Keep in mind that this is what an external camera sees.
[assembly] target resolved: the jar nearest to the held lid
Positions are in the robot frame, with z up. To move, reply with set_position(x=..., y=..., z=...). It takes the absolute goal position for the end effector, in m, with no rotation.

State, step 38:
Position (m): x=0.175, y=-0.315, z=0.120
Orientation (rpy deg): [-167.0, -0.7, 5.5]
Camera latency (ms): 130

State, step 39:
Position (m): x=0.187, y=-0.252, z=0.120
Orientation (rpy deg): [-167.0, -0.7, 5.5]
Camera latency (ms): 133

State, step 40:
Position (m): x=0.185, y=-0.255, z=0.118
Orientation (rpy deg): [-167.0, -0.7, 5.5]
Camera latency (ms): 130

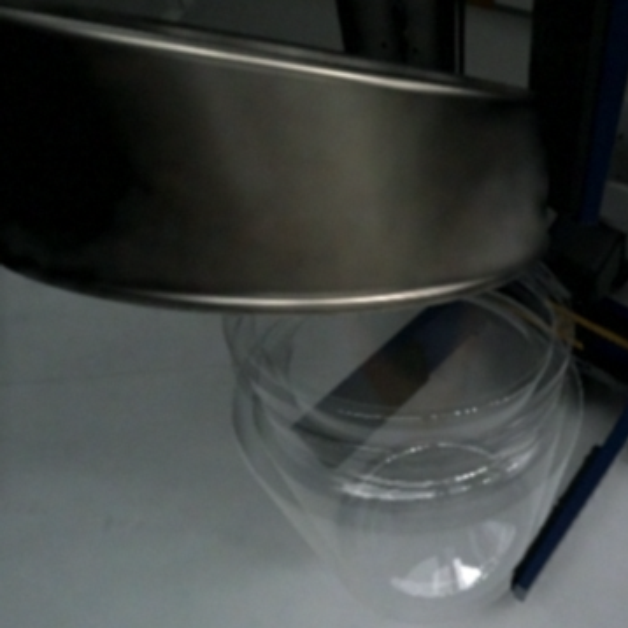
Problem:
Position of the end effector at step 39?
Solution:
x=0.187, y=-0.252, z=0.120
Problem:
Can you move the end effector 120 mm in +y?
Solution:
set_position(x=0.185, y=-0.135, z=0.118)
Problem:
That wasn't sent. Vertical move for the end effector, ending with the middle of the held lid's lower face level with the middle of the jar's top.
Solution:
set_position(x=0.185, y=-0.255, z=0.108)
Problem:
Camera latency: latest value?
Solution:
130 ms
